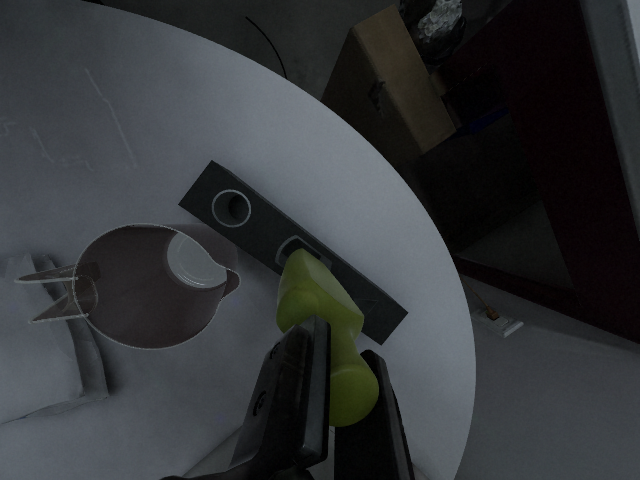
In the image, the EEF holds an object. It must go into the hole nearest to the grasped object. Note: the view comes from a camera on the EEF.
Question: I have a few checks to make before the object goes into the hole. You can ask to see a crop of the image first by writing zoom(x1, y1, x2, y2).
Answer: zoom(190, 150, 470, 430)
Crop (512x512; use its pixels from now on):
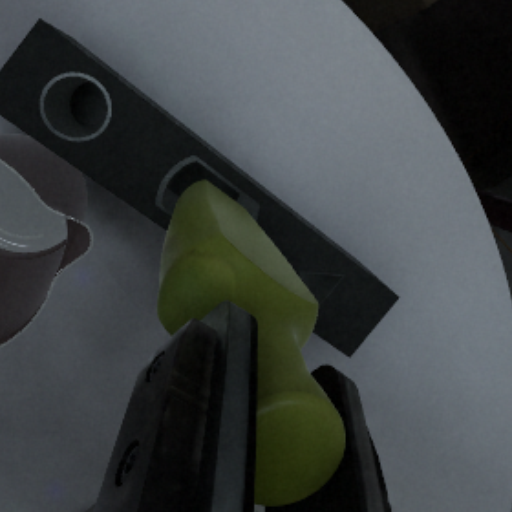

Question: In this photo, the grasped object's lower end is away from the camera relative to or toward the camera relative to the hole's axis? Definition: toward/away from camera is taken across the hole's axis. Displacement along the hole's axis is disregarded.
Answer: away

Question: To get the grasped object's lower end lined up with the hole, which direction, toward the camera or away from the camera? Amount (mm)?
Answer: toward, 3.7 mm

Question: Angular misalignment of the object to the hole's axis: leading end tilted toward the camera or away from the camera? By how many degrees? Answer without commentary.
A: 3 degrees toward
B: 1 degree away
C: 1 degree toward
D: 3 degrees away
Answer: A

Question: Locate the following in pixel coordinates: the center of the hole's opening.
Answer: (208, 204)

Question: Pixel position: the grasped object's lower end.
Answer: (211, 212)

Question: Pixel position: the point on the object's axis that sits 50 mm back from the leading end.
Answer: (226, 261)

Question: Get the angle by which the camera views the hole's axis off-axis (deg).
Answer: 16 degrees

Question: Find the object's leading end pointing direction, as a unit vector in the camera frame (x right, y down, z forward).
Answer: [-0.17, -0.20, 0.96]

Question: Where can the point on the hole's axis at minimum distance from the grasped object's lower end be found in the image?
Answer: (208, 205)

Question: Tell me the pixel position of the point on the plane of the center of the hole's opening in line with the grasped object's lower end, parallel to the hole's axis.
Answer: (210, 212)
